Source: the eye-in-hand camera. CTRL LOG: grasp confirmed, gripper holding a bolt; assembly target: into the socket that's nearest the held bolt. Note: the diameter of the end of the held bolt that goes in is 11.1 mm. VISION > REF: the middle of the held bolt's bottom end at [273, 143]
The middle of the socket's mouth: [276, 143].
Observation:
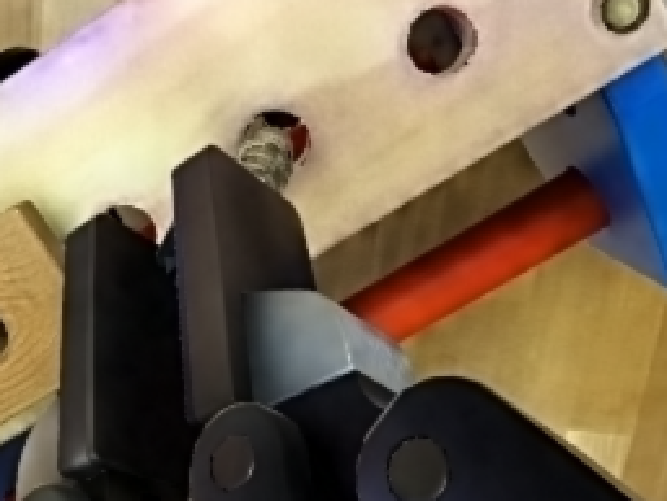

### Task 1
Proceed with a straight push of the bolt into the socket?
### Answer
No. Tilt the bolt's rear end 10 degrees right and 17 degrees up in the image, pivoting on its leading end. Then slide it straight in.
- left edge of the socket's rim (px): [244, 143]
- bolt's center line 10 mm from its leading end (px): [264, 162]
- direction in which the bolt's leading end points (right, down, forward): [0.21, -0.49, 0.85]

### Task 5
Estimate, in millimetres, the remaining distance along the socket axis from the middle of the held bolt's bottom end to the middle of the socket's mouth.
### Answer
Can't tell exactly when looking along the axis: probably 0 to 8 mm. A side view would settle it.
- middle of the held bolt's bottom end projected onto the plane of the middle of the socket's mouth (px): [273, 141]
